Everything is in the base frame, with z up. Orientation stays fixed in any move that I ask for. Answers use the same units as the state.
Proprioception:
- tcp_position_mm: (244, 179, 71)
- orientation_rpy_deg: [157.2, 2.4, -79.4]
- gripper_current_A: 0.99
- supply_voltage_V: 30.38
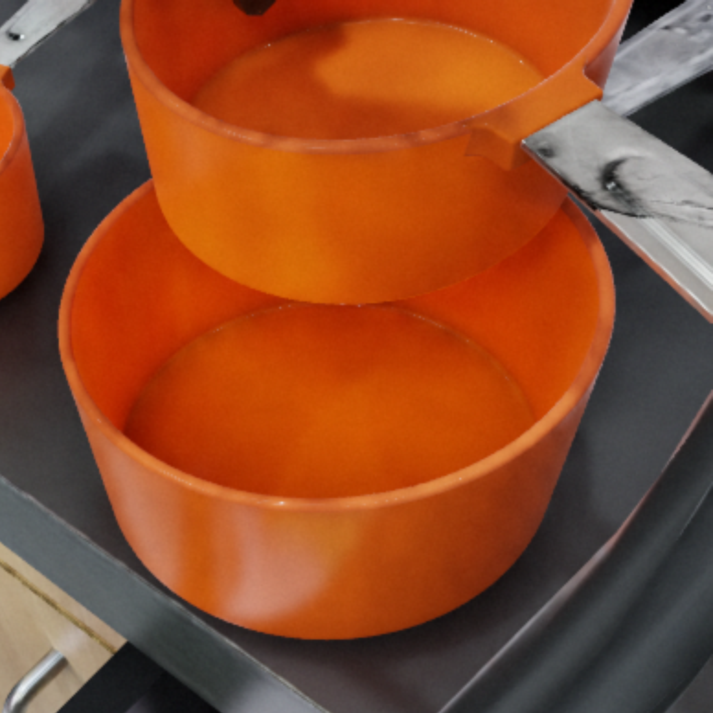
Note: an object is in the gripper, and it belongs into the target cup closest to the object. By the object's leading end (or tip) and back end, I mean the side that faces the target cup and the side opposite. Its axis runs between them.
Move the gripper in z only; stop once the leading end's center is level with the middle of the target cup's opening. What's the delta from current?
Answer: (0, 0, -5)
